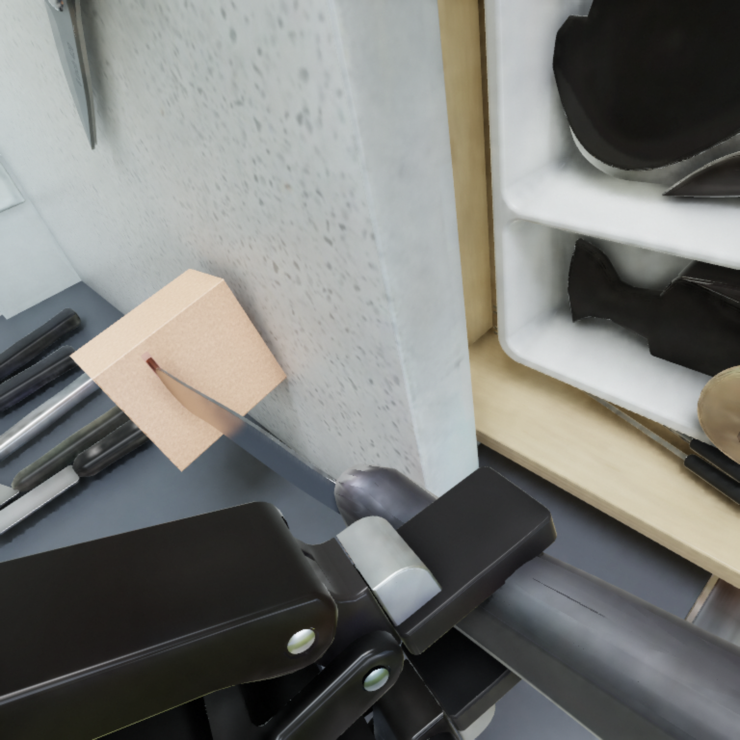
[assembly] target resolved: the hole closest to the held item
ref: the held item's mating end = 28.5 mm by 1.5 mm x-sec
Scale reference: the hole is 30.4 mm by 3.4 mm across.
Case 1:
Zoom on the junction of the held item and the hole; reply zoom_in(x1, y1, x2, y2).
zoom_in(90, 290, 280, 480)
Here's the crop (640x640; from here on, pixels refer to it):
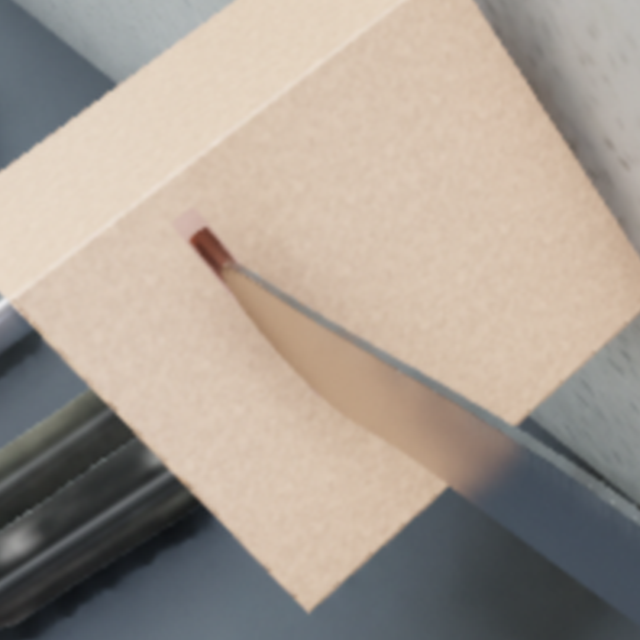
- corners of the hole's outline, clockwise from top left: (186, 240), (205, 225), (325, 367), (307, 382)
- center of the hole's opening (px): (258, 306)
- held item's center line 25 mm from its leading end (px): (312, 354)

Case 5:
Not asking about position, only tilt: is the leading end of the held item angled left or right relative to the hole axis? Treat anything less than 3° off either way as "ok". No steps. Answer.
ok

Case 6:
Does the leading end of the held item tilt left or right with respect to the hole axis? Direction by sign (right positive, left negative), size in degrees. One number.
+1

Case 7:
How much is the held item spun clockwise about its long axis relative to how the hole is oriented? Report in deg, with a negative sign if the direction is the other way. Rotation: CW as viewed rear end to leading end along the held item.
+3

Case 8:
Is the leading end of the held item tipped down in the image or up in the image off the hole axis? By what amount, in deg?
4° down

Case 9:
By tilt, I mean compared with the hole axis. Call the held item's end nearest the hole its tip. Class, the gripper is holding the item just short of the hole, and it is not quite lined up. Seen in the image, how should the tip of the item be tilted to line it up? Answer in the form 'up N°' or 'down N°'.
up 4°
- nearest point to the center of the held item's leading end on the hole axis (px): (259, 306)
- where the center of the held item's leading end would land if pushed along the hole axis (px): (251, 314)
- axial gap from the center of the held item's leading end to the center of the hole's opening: 0.3 mm

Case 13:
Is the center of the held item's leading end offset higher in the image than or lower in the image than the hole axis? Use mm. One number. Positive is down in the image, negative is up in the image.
+1.1

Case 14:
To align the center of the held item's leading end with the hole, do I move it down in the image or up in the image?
up
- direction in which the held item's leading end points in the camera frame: [-0.63, -0.20, 0.75]
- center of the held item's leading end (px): (252, 315)
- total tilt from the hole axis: 4°
